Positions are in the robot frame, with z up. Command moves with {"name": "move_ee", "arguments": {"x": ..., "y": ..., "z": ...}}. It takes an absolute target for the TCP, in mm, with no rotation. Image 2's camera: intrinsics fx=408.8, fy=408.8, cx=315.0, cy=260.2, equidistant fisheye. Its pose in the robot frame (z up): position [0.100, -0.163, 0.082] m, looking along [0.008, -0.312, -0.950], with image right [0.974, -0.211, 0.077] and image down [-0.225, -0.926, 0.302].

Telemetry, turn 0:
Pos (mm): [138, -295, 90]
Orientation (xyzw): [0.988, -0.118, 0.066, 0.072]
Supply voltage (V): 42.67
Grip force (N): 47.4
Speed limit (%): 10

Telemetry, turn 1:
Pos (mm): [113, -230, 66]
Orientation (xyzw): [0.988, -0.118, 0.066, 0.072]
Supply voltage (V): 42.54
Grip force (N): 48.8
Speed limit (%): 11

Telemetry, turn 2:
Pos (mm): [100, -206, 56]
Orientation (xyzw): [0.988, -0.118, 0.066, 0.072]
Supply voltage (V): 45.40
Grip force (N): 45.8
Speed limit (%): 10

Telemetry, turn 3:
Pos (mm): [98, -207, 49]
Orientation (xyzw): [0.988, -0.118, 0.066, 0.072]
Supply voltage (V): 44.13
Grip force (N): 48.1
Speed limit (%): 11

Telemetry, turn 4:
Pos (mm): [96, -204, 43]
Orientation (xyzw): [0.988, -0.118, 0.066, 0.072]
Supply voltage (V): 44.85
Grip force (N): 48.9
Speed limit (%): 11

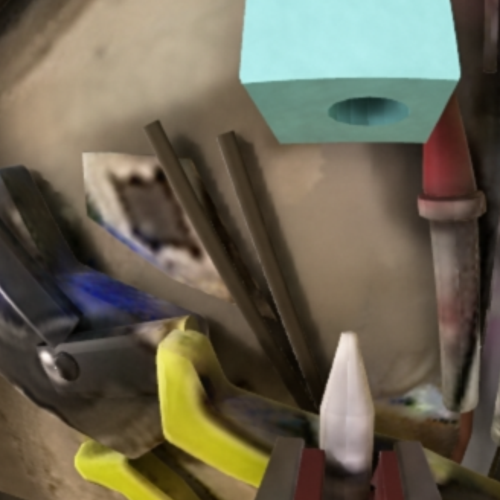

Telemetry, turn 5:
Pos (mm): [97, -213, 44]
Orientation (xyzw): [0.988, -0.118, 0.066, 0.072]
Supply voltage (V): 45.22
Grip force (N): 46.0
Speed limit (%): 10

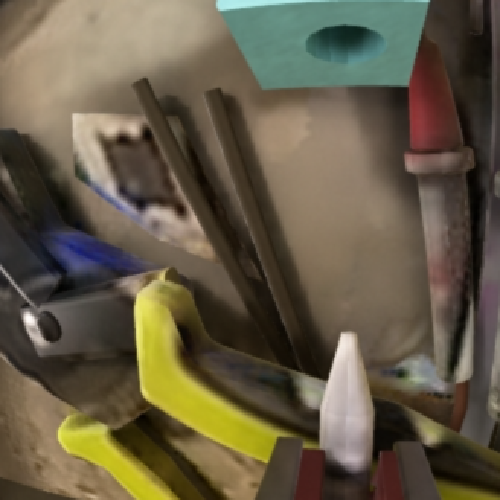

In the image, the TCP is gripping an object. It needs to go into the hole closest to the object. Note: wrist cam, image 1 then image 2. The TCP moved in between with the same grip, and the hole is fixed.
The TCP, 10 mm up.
{"name": "move_ee", "arguments": {"x": 97, "y": -213, "z": 54}}
